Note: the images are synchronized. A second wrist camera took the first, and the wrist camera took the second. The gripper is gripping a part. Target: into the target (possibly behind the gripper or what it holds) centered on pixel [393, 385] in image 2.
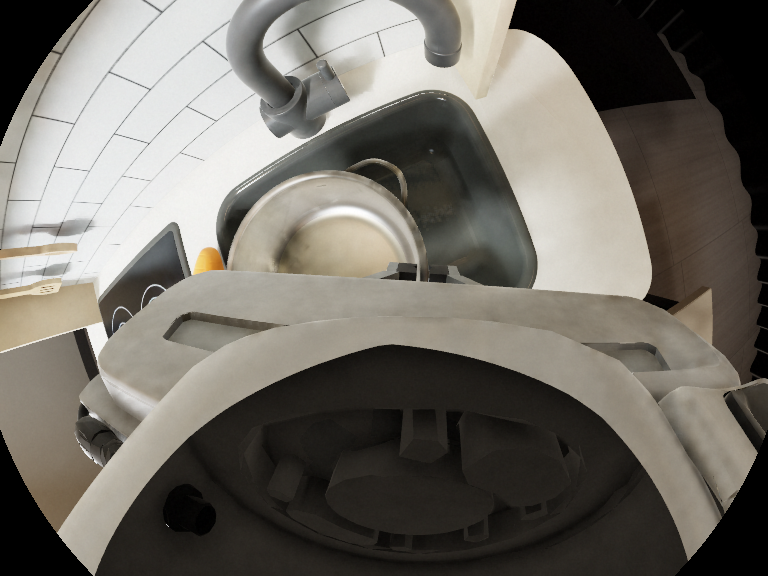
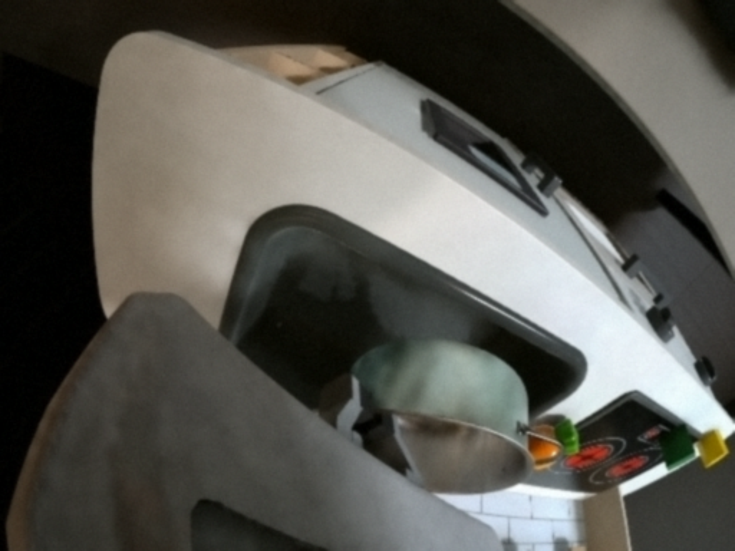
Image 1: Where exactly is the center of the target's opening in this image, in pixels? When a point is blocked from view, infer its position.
(353,236)
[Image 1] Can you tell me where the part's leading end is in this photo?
(339,279)
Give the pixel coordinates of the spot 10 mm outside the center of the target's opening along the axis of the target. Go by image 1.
(349,236)
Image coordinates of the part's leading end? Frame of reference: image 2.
(438,387)
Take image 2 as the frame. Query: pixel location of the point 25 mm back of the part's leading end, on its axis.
(431,422)
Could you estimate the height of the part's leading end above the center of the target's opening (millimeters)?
8
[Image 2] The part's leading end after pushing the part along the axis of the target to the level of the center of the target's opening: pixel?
(438,376)
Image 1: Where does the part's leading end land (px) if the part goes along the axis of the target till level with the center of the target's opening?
(343,278)
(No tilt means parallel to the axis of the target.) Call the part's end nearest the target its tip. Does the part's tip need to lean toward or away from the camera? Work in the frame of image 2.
It needs to lean away from the camera.
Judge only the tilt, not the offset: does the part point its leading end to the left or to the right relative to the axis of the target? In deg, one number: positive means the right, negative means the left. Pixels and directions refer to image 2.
9
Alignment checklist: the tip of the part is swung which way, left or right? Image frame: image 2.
right
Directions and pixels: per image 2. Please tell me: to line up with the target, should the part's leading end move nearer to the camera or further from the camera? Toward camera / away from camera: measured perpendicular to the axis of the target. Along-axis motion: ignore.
further
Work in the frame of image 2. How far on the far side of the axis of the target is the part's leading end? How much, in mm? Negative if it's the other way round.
-11
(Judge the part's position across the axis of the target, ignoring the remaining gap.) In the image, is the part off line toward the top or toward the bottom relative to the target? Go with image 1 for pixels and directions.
Toward the bottom
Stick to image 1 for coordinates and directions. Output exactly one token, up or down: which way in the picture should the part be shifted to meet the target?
up
